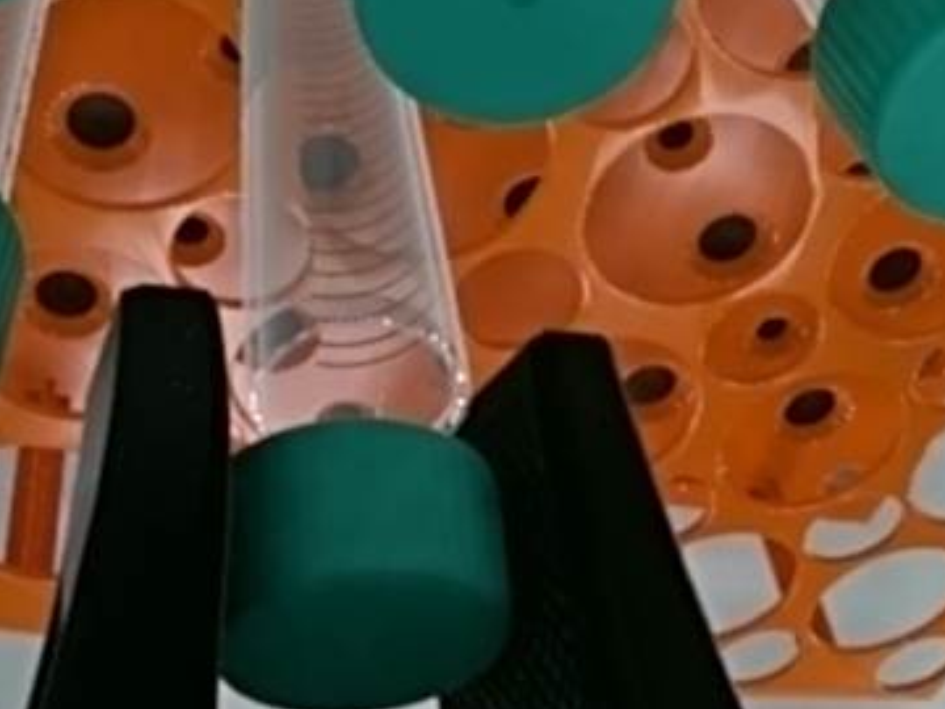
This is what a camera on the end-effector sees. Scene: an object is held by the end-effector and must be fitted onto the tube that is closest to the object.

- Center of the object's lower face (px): (343, 511)
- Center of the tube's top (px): (358, 399)
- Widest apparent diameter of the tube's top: 225 px
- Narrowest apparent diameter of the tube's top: 159 px
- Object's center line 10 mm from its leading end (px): (359, 635)
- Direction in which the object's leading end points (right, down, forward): [-0.13, -0.67, 0.73]
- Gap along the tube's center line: 9 mm
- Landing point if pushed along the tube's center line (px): (335, 417)
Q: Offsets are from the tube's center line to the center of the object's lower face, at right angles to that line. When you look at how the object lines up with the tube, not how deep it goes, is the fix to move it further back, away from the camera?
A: No
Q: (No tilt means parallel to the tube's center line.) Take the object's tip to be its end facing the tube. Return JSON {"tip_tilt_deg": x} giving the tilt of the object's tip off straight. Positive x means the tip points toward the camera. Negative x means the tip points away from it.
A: {"tip_tilt_deg": 6}
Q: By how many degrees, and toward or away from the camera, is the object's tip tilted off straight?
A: 6 degrees, toward the camera.
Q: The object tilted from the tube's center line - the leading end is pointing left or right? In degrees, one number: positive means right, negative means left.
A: -2
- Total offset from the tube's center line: 2 mm
